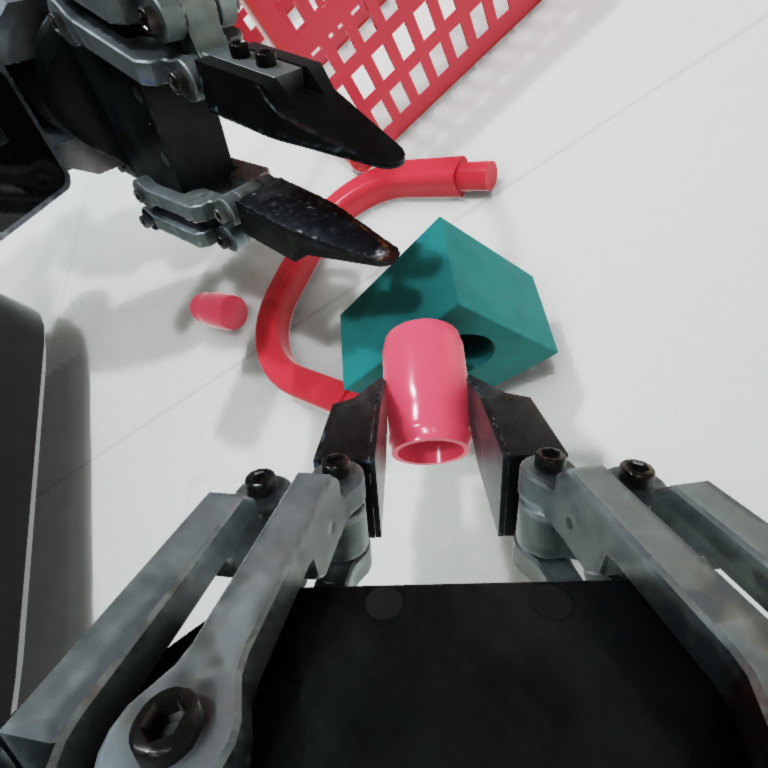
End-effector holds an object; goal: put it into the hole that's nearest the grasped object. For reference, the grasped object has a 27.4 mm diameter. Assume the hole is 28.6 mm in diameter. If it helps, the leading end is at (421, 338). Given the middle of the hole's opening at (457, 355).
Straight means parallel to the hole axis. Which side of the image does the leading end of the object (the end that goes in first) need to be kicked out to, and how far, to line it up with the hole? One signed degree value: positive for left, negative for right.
4°
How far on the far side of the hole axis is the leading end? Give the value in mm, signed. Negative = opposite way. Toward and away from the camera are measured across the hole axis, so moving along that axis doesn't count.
-19.5
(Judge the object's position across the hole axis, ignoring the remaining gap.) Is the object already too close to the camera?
Yes
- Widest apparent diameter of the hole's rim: 76 px
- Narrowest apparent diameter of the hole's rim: 38 px
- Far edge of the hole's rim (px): (459, 373)
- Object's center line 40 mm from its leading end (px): (430, 446)
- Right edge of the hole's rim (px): (495, 348)
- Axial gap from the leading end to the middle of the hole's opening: 1.7 mm
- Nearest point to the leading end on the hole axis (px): (458, 359)
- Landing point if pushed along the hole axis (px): (421, 334)
